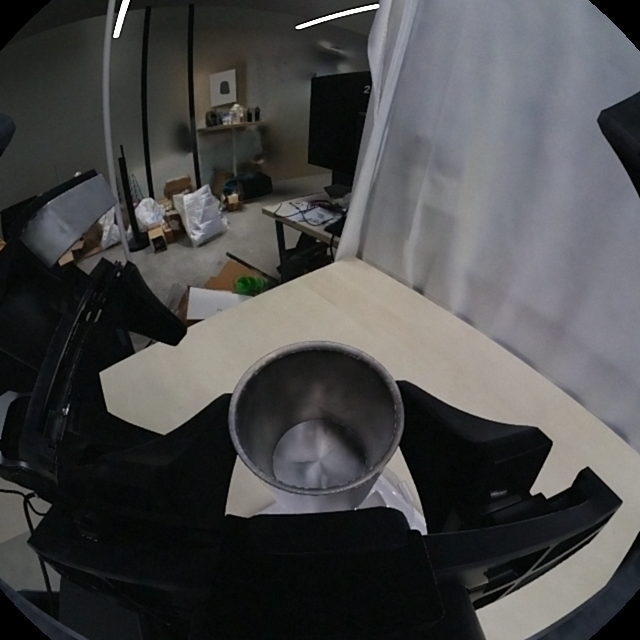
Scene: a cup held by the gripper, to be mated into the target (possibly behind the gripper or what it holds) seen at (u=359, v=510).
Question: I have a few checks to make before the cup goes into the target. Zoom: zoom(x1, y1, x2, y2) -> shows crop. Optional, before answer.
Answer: zoom(250, 360, 520, 630)
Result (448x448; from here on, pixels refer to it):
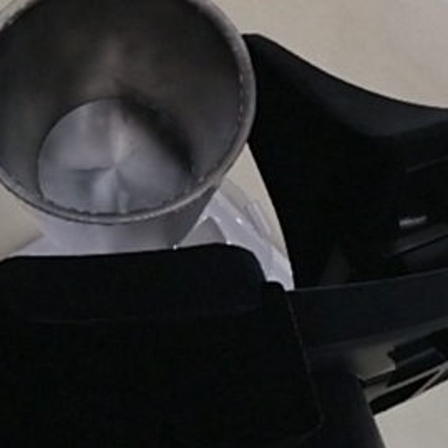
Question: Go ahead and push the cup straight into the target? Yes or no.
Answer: No. Swing the cup's rear end 3 deg to the right and 3 deg toward the top of the picture, pivoting on its leading end. Move the cup 28.2 mm to the right and 23.1 mm toward the bottom of the picture. Then push it straight in.
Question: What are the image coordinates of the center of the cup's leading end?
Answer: [116, 177]
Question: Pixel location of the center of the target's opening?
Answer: [181, 250]
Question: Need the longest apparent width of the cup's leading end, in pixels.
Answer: 184 px
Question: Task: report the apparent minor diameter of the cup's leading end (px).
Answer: 168 px
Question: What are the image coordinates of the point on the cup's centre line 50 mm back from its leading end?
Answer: [112, 127]
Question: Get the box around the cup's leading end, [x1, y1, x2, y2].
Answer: [24, 97, 208, 266]
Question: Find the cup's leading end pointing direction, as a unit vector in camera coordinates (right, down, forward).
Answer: [0.02, 0.72, 0.69]
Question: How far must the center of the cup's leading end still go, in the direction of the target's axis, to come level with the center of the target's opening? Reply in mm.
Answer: Can't tell exactly from nearly end-on: about 22 to 44 mm. A side view would help.
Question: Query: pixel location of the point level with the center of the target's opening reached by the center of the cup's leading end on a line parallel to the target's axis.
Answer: [113, 202]
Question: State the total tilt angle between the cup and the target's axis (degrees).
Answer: 4 deg
